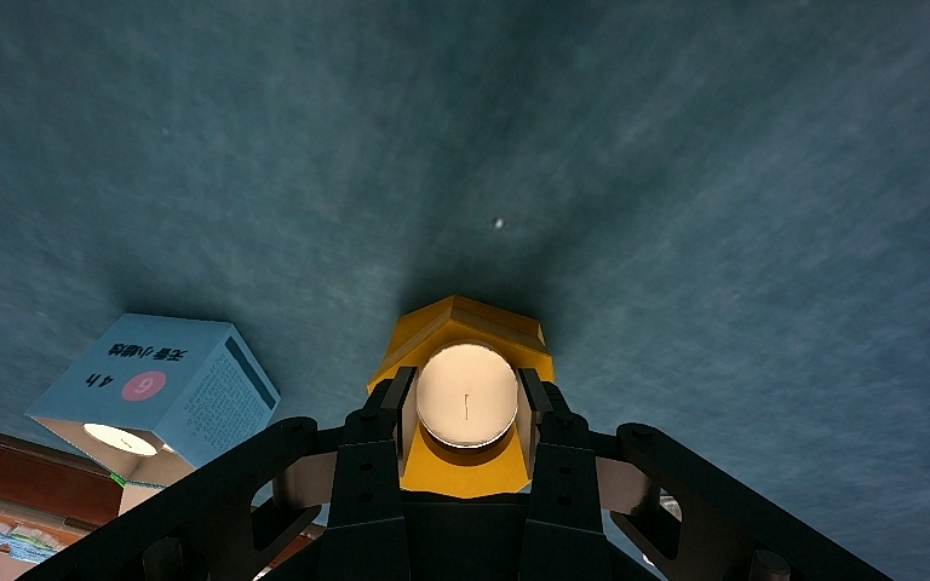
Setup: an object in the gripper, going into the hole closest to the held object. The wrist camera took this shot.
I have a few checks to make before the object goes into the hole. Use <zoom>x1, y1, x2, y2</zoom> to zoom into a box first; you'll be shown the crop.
<zoom>310, 220, 640, 550</zoom>
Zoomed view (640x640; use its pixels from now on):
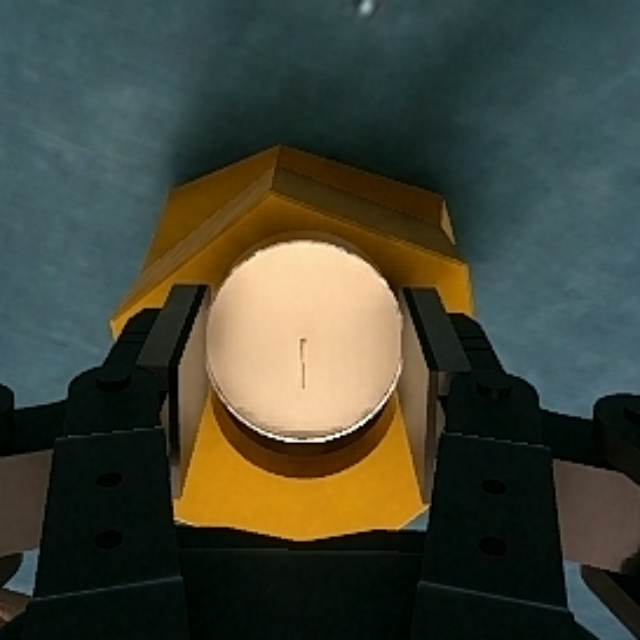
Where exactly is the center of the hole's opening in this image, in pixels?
(304, 391)
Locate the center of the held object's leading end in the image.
(304, 321)
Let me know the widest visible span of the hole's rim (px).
188 px
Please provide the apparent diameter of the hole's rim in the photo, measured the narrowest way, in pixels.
177 px
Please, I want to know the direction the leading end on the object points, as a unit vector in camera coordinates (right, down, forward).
[0.01, -0.02, 1.00]
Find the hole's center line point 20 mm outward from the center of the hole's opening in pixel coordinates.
(304, 439)
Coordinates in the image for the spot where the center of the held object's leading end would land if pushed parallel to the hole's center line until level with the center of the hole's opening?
(304, 313)
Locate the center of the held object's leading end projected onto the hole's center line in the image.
(304, 401)
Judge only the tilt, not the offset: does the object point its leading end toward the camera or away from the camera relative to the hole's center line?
away
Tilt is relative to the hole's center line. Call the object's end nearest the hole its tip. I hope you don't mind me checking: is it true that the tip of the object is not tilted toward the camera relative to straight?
Yes
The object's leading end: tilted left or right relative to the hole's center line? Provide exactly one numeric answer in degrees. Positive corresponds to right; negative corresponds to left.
0
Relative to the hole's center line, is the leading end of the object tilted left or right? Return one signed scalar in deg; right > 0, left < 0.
0
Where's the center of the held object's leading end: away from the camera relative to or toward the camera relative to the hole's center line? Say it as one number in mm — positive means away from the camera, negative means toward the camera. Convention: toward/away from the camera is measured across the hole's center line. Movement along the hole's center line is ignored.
-17.3
